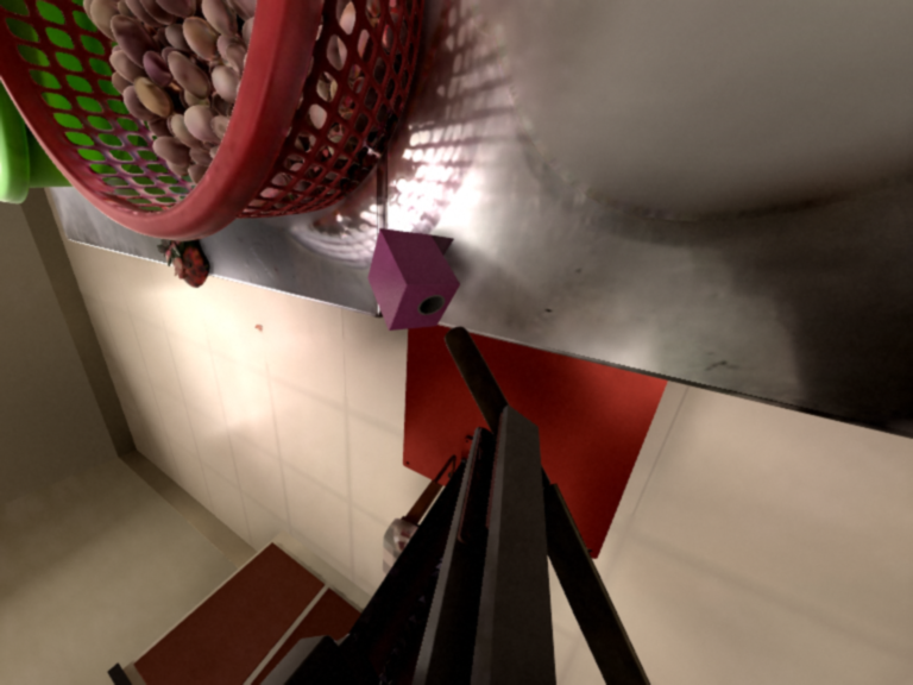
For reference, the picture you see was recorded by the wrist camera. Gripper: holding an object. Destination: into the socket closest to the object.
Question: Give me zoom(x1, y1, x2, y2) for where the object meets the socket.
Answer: zoom(370, 280, 540, 450)
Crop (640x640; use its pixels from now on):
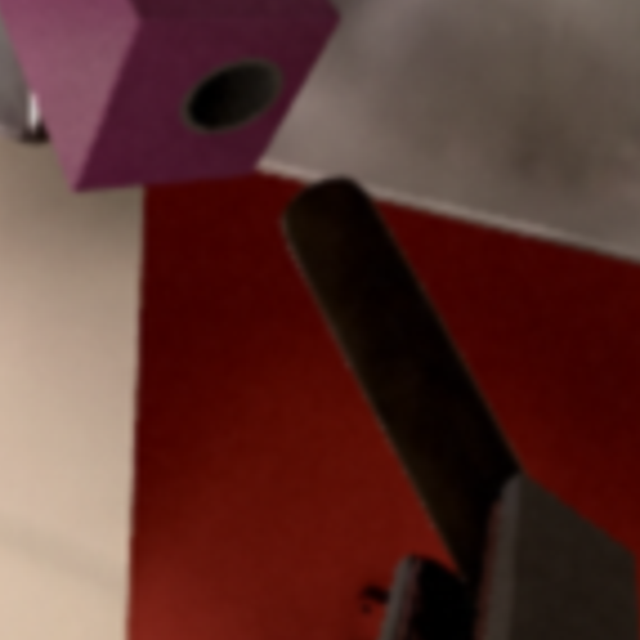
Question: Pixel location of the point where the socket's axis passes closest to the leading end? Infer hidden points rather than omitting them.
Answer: (294, 218)
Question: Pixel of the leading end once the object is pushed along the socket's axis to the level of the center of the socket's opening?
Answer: (254, 78)
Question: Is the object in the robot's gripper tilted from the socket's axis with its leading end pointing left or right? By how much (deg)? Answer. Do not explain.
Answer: 0.5 degrees left
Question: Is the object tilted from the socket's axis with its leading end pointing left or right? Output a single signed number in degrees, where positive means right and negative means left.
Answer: -0.5
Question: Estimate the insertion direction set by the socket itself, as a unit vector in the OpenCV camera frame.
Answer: [-0.42, -0.80, 0.42]
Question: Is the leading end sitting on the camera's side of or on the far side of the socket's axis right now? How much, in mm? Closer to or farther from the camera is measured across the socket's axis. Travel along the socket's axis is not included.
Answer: 2 mm to the camera's side
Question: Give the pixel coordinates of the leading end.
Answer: (318, 200)
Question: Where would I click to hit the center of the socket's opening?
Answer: (232, 97)
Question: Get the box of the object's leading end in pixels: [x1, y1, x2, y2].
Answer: [278, 171, 357, 227]
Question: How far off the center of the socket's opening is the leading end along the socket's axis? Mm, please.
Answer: 28 mm
